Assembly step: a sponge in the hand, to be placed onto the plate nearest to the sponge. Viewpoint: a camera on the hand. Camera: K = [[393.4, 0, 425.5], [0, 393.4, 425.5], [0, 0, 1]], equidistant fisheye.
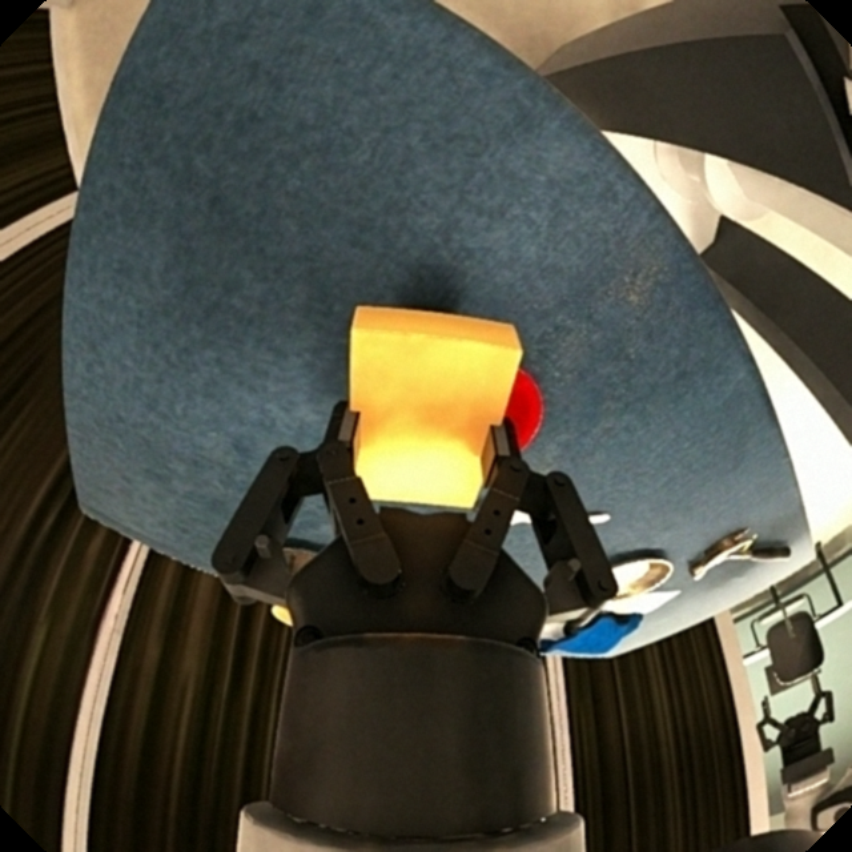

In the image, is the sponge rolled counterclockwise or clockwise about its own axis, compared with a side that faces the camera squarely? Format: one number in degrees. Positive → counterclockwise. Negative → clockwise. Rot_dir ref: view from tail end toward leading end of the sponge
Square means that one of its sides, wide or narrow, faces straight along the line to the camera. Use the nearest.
-4.5
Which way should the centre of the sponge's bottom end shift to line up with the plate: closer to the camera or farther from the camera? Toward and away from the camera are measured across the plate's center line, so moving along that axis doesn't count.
farther
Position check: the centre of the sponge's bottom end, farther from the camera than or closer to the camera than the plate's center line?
closer
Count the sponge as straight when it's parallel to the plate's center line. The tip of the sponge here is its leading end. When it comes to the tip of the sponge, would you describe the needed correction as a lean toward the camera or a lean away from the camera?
Toward
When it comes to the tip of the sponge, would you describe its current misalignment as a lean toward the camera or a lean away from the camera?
Away
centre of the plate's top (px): (462, 420)
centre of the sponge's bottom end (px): (424, 404)
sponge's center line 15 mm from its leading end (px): (423, 424)
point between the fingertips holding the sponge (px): (423, 414)
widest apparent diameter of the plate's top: 161 px
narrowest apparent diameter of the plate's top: 119 px
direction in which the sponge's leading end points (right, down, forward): [0.02, -0.65, 0.76]
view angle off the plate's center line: 43.4°
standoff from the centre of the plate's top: 0.0217 m
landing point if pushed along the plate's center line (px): (425, 378)
